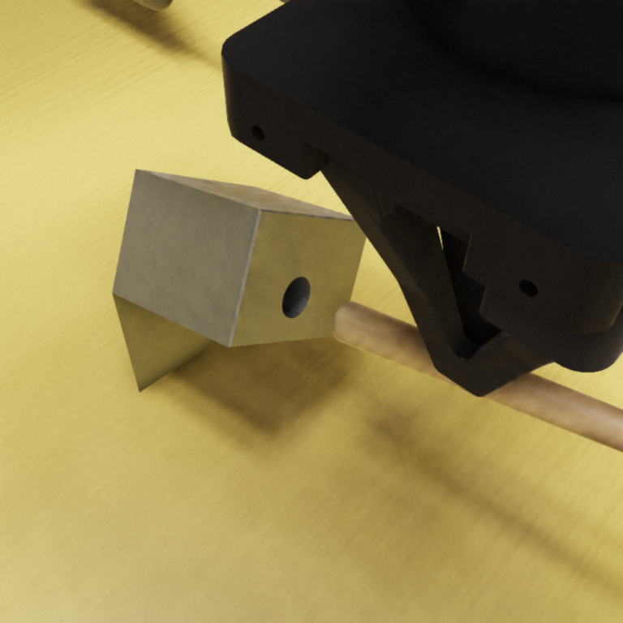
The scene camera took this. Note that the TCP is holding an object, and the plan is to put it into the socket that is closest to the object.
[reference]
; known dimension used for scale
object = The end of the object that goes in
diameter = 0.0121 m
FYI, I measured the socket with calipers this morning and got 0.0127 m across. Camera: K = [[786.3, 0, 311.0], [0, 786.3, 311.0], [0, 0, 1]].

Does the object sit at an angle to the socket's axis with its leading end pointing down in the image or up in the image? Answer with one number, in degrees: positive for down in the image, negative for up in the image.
0

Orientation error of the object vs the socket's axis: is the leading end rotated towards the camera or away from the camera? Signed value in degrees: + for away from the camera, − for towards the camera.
1

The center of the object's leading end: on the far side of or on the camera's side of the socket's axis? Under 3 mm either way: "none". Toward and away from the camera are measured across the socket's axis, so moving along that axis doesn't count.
Far side
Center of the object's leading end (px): [341, 318]
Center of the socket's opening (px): [296, 297]
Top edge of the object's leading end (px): [349, 300]
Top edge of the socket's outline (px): [304, 277]
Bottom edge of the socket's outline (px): [288, 318]
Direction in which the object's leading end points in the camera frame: [-0.77, -0.32, 0.56]
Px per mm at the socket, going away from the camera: 1.9
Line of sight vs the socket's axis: 55°
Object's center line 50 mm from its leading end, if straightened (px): [499, 381]
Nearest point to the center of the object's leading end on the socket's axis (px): [334, 312]
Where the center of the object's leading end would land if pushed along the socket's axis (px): [303, 303]
